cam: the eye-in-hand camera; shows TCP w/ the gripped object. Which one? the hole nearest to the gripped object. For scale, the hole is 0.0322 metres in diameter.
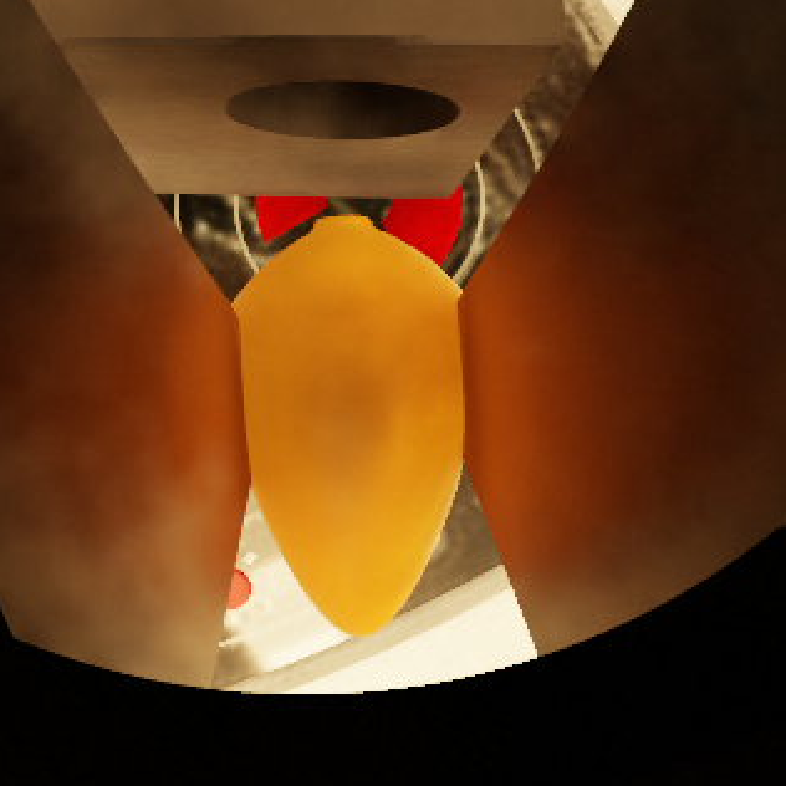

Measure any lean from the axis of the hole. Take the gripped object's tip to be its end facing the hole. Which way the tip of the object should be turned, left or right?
It should be turned to the right.
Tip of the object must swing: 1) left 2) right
2
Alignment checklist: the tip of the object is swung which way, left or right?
left
